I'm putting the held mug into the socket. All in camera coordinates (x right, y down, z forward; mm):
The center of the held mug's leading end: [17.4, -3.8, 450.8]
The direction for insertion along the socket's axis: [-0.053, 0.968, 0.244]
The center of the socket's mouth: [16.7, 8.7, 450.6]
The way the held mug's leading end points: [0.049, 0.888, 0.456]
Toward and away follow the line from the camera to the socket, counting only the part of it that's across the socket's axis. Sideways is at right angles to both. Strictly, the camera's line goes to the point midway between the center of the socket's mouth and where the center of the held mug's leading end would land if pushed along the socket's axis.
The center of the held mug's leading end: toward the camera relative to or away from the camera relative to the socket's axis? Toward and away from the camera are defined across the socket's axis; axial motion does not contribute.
away
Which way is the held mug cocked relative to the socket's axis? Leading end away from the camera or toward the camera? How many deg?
away, 13 deg
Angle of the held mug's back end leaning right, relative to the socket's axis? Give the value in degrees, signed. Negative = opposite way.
-5
